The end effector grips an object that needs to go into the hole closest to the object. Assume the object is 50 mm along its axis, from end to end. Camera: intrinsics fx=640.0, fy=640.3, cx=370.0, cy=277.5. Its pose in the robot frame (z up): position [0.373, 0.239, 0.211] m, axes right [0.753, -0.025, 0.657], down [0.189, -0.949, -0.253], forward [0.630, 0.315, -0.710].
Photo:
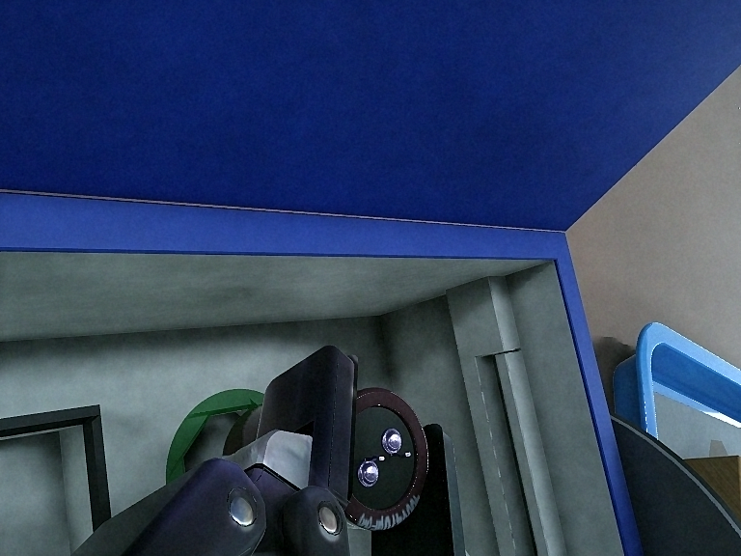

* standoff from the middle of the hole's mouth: 6.4 mm
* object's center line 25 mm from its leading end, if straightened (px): (325, 454)
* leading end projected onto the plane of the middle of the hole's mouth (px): (257, 460)
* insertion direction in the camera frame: [-0.66, 0.25, 0.71]

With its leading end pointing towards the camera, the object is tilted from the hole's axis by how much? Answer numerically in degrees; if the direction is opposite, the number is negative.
-1

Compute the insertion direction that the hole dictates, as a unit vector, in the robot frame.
[0.00, 0.00, -1.00]
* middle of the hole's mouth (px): (242, 469)

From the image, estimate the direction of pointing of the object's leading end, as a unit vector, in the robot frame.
[0.01, 0.04, -1.00]
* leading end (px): (270, 459)

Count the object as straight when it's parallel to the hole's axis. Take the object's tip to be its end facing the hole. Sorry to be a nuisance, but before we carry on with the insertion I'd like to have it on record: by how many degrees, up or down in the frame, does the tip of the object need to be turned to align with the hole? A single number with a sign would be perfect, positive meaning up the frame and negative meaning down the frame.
-2°

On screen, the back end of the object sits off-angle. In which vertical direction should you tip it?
Up
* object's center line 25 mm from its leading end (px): (324, 458)
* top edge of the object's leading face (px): (268, 402)

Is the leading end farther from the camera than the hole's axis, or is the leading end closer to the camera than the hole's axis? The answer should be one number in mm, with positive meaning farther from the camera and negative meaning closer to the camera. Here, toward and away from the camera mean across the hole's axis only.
4.9

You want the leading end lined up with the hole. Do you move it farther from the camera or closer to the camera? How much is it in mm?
4.9 mm closer

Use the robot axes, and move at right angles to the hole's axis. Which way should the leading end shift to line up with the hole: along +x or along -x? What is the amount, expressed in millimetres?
4.7 mm -x
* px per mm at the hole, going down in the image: 3.8

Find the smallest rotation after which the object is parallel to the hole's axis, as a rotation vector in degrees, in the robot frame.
[-2, 1, 0]
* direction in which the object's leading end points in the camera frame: [-0.65, 0.22, 0.73]
